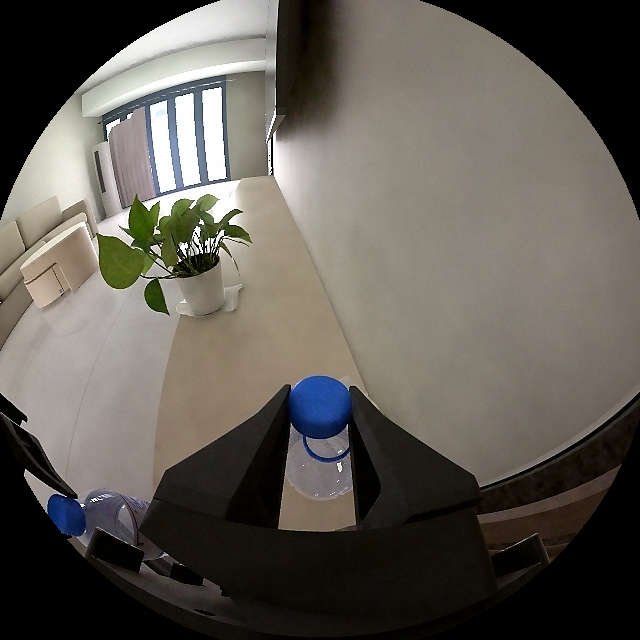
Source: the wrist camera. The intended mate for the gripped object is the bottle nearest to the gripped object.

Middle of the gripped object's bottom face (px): (319, 413)
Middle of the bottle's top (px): (329, 431)
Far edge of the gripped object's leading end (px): (323, 390)
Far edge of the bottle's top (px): (332, 410)
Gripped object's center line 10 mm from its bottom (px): (320, 401)
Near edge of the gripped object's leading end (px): (315, 439)
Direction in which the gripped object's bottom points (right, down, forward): [-0.03, 0.83, 0.56]
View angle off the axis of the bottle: 20°
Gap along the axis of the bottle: 15 mm
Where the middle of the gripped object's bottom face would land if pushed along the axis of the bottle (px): (318, 423)

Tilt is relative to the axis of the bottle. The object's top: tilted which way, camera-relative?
Away from the camera.

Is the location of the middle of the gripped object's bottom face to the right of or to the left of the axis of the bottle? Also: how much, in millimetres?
Left, 6 mm

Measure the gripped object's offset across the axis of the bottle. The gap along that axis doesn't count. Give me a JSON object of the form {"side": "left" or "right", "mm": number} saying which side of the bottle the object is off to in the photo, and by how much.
{"side": "left", "mm": 6}

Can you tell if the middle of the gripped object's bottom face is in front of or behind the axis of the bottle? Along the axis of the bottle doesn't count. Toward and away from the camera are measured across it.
Behind

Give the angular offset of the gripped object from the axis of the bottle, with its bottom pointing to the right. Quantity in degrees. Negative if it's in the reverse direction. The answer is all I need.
1
